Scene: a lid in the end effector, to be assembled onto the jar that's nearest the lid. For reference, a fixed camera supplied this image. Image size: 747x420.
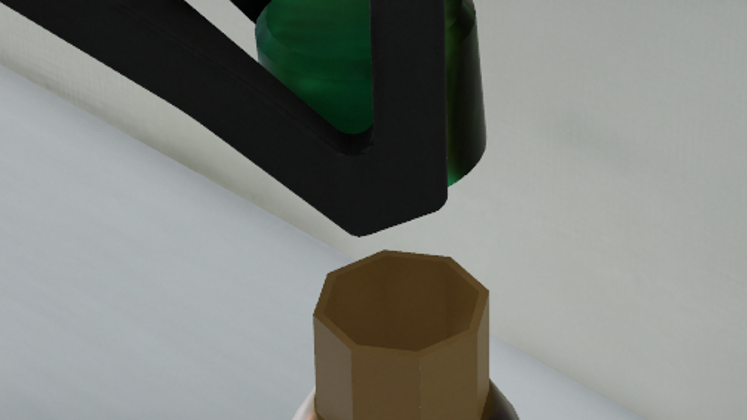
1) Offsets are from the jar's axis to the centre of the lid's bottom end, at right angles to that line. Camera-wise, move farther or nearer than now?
Farther
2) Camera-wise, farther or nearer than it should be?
Nearer
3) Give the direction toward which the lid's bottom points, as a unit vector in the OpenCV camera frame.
[0.08, 0.83, 0.55]
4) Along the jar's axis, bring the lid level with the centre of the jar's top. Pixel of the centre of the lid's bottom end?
[384, 318]
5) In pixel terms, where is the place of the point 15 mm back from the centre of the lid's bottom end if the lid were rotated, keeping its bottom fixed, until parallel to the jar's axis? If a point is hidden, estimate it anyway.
[375, 59]
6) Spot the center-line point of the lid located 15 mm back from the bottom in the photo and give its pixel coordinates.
[369, 56]
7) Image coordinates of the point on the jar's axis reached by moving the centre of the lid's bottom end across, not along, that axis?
[395, 131]
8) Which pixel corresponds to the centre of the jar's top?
[400, 302]
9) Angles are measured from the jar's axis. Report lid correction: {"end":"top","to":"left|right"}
{"end":"top","to":"right"}
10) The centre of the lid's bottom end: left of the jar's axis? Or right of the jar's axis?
Left
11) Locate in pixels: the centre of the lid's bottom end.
[378, 146]
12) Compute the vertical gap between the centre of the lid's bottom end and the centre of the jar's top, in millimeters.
31
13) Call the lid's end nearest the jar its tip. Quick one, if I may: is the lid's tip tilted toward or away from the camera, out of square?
Toward
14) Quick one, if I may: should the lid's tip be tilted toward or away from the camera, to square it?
Away
